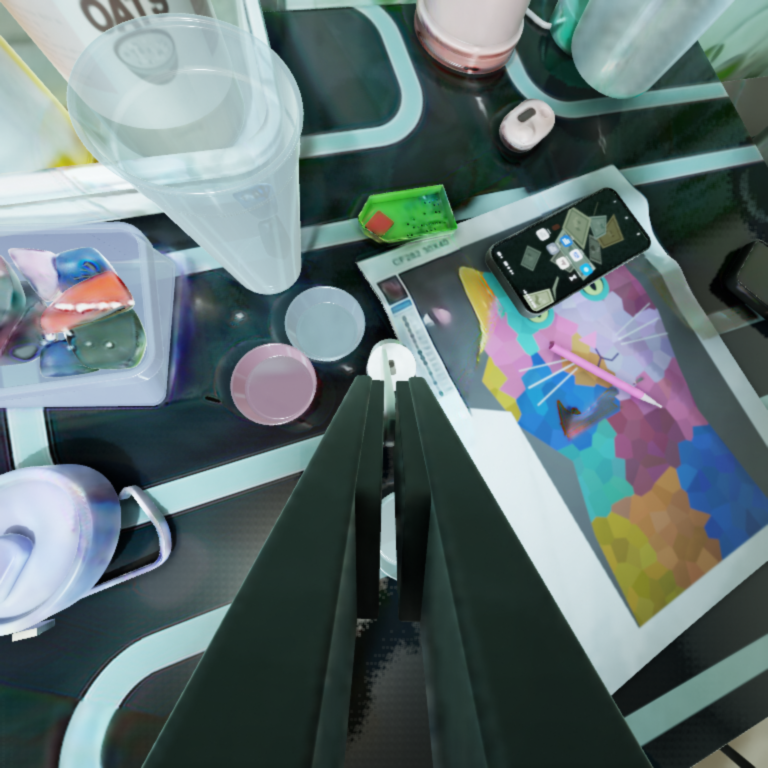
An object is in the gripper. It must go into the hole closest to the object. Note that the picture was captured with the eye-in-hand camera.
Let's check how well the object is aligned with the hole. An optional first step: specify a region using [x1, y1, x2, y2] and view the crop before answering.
[320, 290, 420, 390]
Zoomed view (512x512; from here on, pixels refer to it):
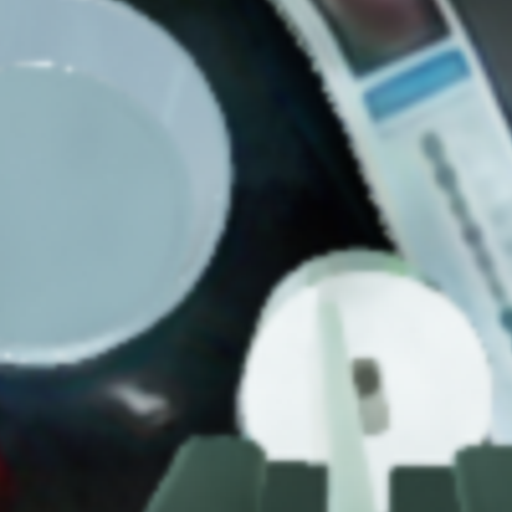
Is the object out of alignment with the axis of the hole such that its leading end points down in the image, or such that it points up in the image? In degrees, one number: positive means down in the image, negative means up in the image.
-3
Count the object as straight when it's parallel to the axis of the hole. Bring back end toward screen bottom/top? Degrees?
Toward screen top, 3°
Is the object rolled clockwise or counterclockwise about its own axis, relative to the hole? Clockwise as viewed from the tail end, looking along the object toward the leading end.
clockwise
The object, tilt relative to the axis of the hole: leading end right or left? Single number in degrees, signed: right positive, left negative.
0
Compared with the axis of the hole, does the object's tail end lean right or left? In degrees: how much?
0°
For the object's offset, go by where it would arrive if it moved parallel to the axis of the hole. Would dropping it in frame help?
Yes
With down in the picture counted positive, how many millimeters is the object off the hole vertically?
-7.4 mm
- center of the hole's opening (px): [367, 397]
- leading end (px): [324, 334]
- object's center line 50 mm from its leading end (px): [334, 433]
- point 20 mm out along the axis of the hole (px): [375, 427]
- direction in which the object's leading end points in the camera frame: [-0.02, -0.26, 0.97]
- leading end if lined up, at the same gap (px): [368, 397]
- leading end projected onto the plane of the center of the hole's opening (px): [324, 334]
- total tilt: 3°
